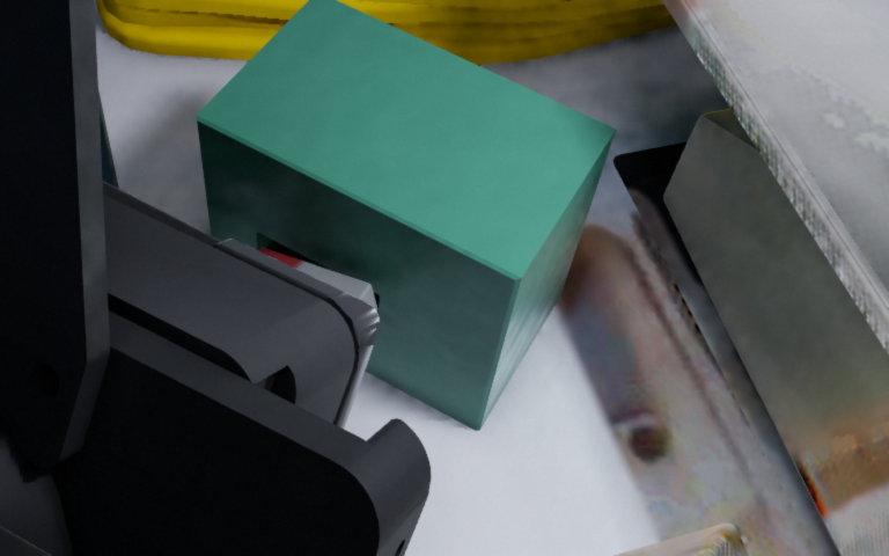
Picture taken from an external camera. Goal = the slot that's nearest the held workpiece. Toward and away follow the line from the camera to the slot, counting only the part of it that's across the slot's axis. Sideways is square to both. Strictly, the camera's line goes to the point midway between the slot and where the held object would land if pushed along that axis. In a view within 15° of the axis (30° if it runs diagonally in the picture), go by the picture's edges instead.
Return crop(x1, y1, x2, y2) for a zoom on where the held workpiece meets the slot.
crop(170, 140, 410, 380)
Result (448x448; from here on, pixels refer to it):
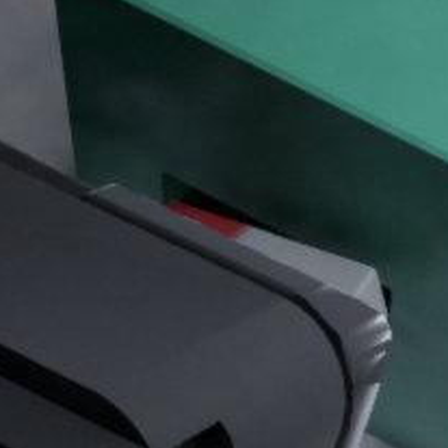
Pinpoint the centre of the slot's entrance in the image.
[274, 253]
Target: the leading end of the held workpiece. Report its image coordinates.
[279, 255]
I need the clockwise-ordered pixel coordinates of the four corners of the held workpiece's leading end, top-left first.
[171, 197], [378, 267], [390, 315], [187, 244]
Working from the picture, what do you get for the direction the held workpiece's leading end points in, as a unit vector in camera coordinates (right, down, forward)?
[0.49, -0.68, 0.55]
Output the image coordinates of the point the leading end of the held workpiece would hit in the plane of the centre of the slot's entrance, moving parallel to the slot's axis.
[294, 236]
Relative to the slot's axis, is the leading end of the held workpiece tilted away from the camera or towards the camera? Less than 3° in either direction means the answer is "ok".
ok
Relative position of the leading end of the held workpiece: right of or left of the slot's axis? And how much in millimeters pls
0.5 mm right
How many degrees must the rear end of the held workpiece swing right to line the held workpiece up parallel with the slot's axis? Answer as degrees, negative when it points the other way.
1.1
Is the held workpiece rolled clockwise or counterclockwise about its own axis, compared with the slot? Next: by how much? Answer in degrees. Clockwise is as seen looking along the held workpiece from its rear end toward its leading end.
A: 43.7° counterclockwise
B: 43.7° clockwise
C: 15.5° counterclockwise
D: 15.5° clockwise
C
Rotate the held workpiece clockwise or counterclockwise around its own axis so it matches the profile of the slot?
clockwise
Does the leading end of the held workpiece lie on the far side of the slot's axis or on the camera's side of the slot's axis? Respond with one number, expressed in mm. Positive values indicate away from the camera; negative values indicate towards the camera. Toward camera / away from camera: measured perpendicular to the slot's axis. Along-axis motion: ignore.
-5.4
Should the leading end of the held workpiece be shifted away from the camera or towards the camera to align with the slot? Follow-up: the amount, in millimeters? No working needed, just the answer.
5.4 mm away
